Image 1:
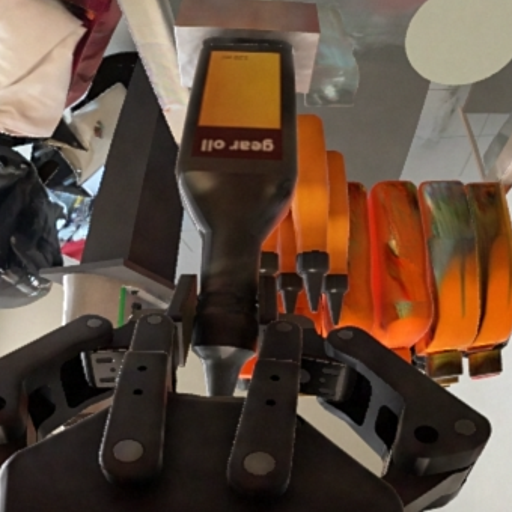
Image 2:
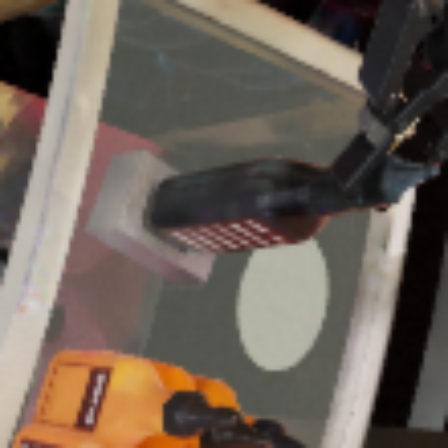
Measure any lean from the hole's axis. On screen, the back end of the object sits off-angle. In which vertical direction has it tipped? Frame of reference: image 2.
Up

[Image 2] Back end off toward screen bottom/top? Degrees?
Toward screen top, 2°
